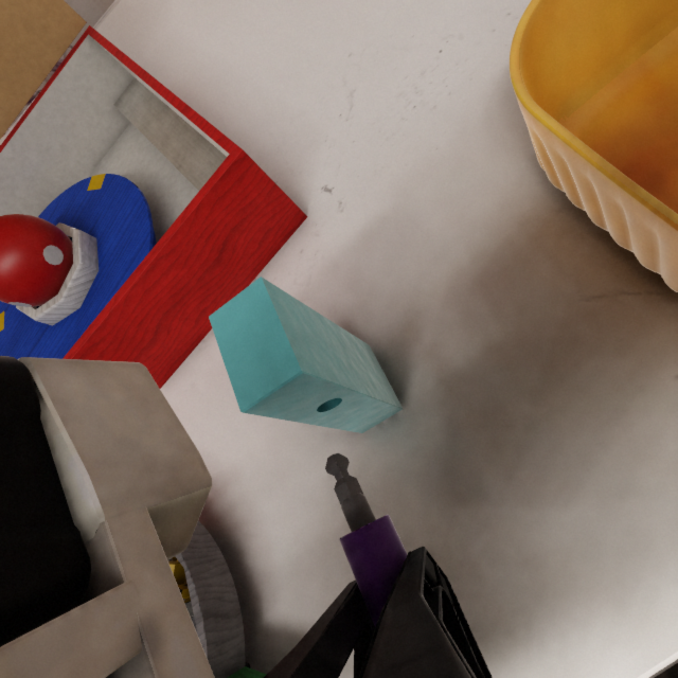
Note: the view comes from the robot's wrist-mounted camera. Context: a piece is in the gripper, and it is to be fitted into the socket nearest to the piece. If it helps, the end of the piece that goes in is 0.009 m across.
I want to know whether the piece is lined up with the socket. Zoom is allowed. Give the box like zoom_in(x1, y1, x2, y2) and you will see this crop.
zoom_in(220, 360, 430, 570)
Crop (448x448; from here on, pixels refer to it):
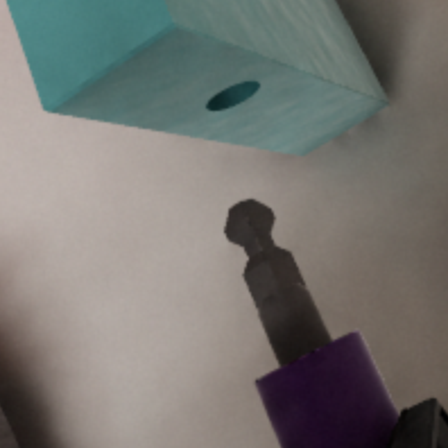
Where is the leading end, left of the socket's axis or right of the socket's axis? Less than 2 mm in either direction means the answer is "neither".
left
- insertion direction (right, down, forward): [-0.40, -0.80, 0.45]
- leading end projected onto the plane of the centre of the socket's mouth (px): (194, 96)
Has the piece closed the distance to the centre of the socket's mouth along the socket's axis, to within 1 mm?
no
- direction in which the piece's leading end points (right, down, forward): [-0.41, -0.82, 0.39]
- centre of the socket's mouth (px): (233, 96)
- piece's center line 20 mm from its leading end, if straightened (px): (291, 322)
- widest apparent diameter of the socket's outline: 59 px
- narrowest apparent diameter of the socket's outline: 19 px
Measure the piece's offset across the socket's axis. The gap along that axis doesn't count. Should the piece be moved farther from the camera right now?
Yes
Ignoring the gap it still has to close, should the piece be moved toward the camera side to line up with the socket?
No
